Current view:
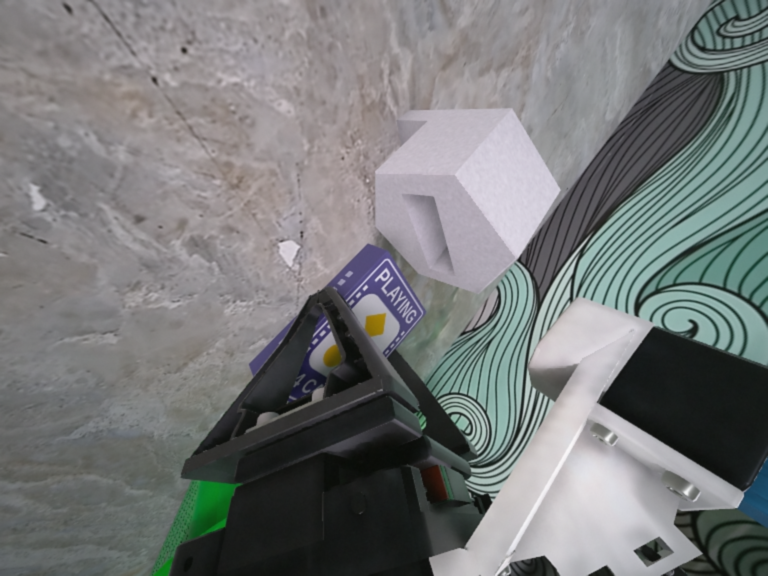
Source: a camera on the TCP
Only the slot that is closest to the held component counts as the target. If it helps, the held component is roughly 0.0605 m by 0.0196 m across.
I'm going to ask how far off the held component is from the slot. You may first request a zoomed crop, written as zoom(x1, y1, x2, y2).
zoom(210, 100, 530, 420)
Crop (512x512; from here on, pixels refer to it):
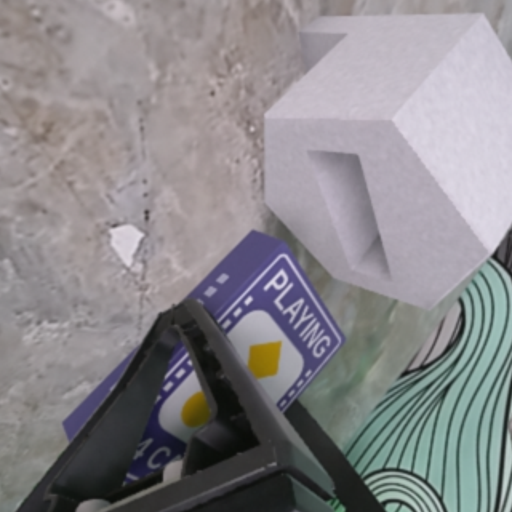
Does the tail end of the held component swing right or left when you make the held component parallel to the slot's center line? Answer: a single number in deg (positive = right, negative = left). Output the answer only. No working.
+3
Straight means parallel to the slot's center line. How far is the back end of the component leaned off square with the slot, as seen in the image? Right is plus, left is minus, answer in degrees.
-3°
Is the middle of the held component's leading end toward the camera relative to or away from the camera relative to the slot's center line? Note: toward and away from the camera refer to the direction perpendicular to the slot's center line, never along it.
Away
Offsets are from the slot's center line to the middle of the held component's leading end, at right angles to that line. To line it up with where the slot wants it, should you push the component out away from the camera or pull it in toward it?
Pull in
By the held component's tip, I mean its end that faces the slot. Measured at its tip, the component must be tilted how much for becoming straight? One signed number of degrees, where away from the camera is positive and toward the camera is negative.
+5°
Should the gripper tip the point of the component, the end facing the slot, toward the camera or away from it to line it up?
Away from it
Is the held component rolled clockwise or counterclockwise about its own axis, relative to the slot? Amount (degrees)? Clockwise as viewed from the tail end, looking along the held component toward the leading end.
Counterclockwise, 5°
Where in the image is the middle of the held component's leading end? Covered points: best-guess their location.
(303, 288)
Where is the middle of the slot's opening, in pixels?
(353, 222)
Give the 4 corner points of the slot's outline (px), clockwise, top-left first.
(305, 149), (358, 154), (393, 283), (350, 269)
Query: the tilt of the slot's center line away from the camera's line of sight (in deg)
57°
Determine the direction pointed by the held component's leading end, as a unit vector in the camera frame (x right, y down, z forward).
[0.66, -0.72, 0.22]
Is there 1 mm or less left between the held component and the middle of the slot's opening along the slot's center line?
No
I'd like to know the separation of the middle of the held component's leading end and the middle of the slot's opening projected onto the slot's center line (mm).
28 mm
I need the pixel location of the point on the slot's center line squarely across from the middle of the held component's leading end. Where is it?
(312, 274)
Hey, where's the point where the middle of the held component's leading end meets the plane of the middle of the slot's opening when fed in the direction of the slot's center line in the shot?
(342, 240)
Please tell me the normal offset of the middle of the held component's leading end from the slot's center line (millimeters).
15 mm
